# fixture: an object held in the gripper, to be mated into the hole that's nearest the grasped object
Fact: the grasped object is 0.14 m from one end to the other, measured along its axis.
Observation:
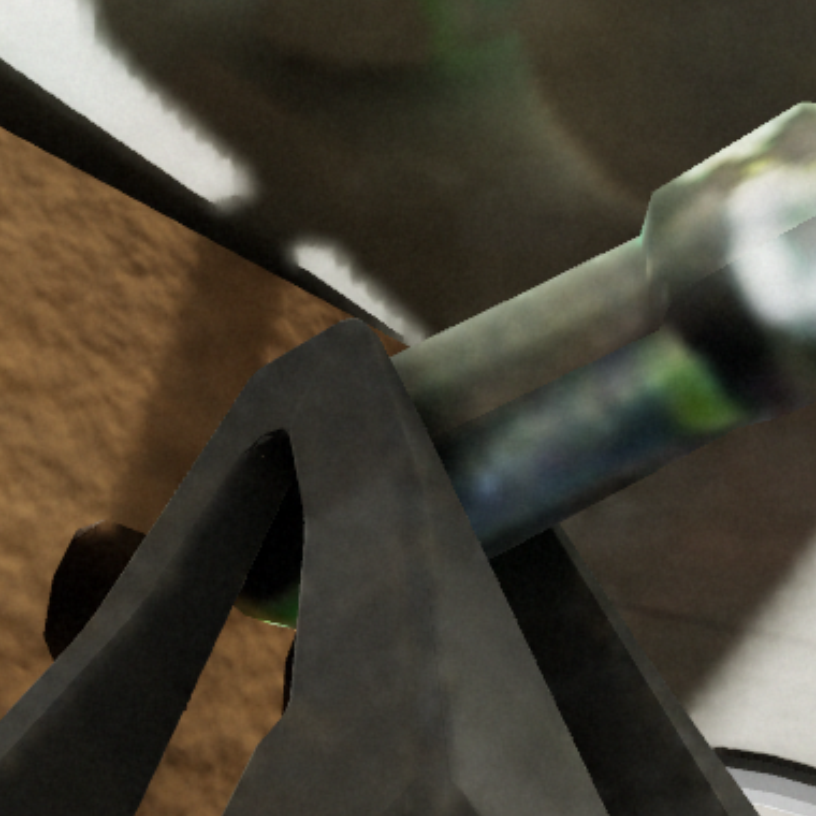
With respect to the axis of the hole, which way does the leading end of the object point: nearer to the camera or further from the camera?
Nearer
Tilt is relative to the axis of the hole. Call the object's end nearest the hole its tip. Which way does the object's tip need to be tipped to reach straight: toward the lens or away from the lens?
Away from the lens, by 10°.
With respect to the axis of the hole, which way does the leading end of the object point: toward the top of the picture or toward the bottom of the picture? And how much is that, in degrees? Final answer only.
Down, 1°
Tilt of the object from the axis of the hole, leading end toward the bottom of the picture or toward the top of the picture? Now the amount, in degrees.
Down, 1°
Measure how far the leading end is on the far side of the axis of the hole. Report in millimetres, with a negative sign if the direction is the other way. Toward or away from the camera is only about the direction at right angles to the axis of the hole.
2
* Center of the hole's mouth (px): [131, 619]
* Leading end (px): [246, 561]
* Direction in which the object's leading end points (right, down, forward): [-0.69, 0.48, 0.54]
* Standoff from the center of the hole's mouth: 20 mm
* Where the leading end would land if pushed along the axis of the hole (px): [142, 616]
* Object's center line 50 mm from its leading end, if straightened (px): [613, 366]
